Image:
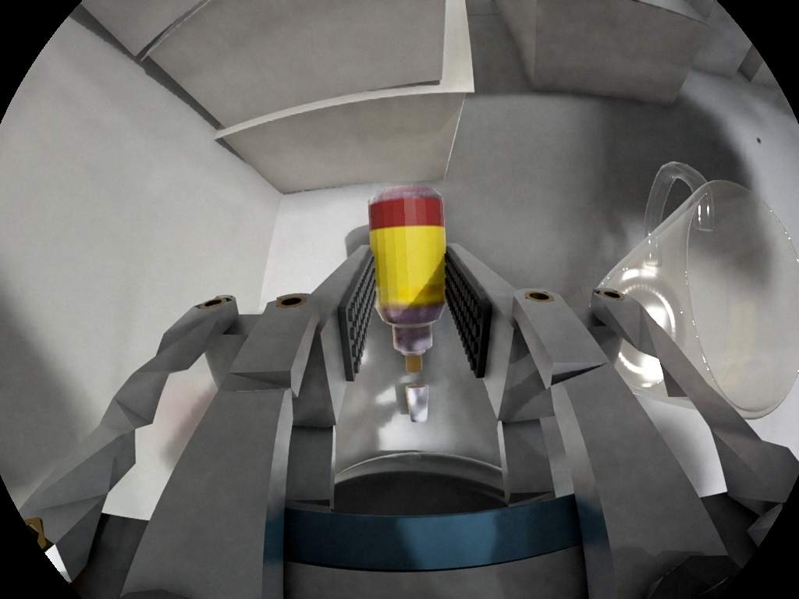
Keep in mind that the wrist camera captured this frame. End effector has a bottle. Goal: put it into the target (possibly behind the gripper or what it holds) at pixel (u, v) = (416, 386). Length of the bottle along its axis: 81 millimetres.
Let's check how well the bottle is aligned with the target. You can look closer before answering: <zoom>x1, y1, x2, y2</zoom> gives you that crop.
<zoom>380, 290, 500, 410</zoom>
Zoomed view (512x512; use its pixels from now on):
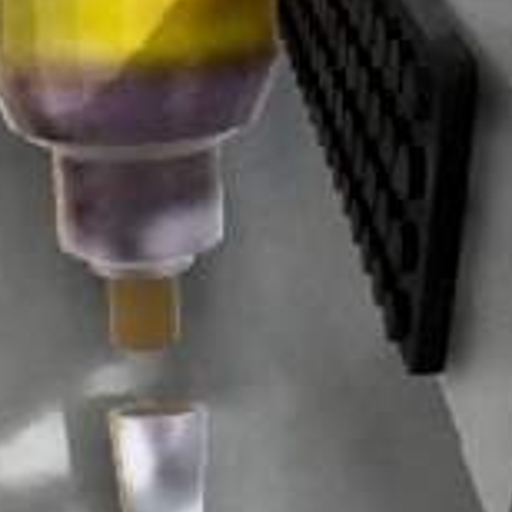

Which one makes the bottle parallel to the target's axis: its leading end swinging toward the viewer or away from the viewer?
Toward

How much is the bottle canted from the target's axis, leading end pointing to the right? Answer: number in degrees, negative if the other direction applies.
-1

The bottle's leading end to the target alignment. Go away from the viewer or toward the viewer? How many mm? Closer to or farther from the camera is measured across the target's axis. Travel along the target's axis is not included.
Can't tell exactly from this view: probably between 8 mm toward and 2 mm away. I'd look again from closer, or from another side.
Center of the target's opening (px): (157, 410)
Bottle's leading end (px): (145, 338)
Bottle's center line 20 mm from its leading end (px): (137, 162)
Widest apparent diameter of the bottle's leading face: 67 px
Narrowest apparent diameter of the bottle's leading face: 25 px
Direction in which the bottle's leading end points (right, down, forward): [0.05, 0.99, 0.15]
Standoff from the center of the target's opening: 8 mm
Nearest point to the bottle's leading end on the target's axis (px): (153, 340)
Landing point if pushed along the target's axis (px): (149, 406)
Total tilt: 16°
